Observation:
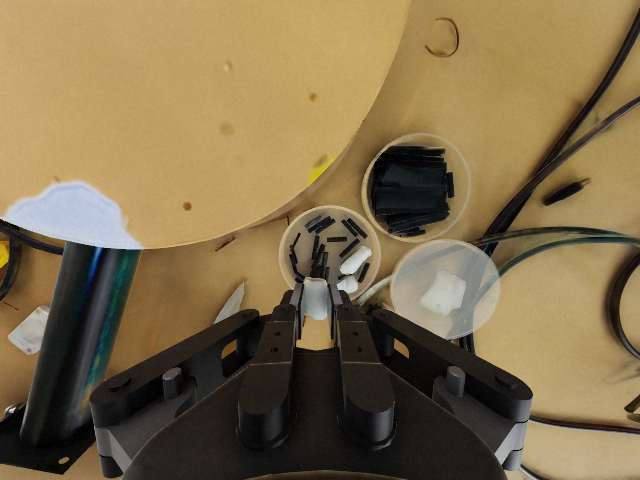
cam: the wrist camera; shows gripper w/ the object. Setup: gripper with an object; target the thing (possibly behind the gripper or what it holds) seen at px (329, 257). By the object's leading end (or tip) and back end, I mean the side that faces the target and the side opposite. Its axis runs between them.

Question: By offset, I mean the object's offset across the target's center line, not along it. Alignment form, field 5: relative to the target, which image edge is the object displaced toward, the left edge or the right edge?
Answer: Left edge
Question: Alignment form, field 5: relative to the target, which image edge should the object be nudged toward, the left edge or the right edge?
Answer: Right edge
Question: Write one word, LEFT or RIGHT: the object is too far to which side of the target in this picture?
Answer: LEFT
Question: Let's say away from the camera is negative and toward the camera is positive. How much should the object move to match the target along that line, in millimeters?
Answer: +22.3 mm
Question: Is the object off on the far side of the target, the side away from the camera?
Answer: Yes
